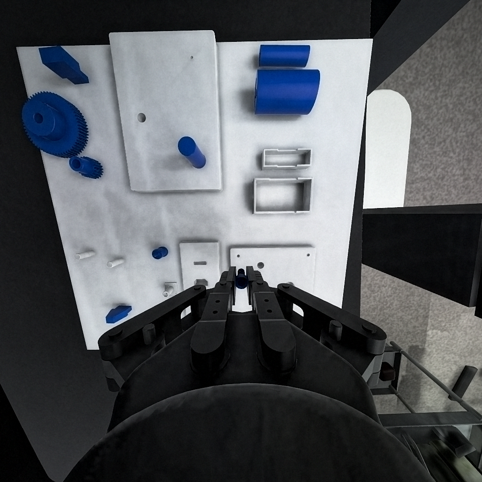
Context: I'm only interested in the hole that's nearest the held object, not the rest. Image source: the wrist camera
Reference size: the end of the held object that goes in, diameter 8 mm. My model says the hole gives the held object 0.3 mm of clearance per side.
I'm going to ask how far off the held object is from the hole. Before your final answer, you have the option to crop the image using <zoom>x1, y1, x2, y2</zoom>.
<zoom>190, 220, 290, 320</zoom>
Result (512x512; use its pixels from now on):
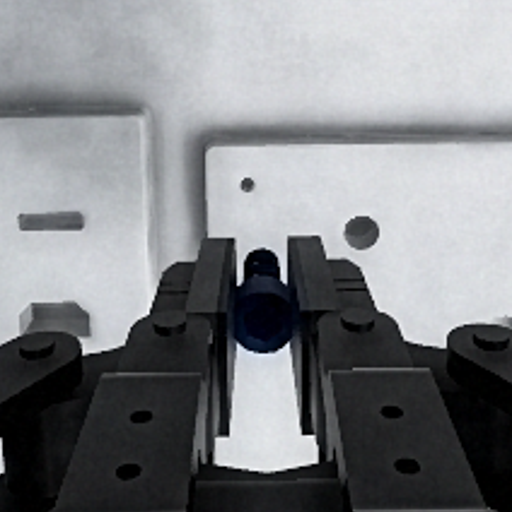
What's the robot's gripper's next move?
Shift the held object 24.7 mm to the right and 6.3 mm away from the viewer. Then push it straight in.
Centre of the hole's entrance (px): (361, 232)
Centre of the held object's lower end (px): (261, 265)
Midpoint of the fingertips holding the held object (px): (262, 295)
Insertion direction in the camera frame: [0.00, -0.18, 0.98]
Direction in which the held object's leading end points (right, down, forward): [-0.01, -0.18, 0.98]
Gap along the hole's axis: 25.8 mm
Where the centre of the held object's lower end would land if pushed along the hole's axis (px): (261, 226)
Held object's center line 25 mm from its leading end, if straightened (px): (261, 315)
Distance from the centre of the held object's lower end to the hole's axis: 25.5 mm
